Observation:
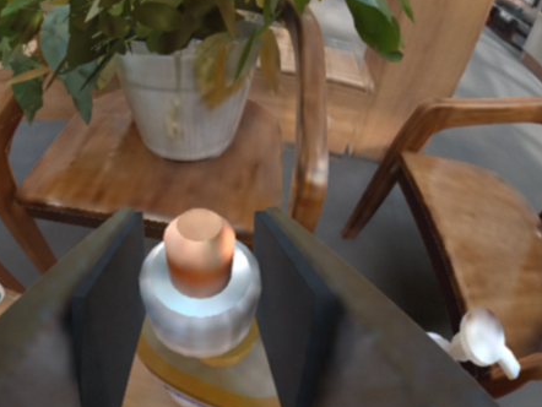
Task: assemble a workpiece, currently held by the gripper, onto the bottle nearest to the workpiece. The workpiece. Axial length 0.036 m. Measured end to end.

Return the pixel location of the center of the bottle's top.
(222, 321)
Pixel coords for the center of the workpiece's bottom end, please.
(201, 308)
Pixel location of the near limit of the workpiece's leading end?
(197, 358)
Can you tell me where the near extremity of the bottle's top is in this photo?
(220, 358)
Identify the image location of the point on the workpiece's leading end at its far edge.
(204, 265)
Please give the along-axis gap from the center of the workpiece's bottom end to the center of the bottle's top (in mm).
14 mm
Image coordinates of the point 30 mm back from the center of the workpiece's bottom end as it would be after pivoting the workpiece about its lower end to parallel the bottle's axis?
(199, 256)
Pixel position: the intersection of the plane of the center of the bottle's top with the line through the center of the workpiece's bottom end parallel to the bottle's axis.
(201, 324)
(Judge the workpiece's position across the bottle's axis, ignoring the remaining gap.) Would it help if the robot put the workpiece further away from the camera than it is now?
Yes
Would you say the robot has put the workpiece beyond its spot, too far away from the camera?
No
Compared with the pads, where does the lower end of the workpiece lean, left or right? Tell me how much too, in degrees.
right, 1°
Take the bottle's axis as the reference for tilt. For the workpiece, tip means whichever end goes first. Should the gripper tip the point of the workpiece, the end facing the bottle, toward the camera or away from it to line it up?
Away from it
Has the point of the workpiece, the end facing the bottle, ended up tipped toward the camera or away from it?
Toward the camera
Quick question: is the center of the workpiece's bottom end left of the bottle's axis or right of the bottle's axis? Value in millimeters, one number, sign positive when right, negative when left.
-7
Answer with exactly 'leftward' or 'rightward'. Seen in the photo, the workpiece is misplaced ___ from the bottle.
leftward
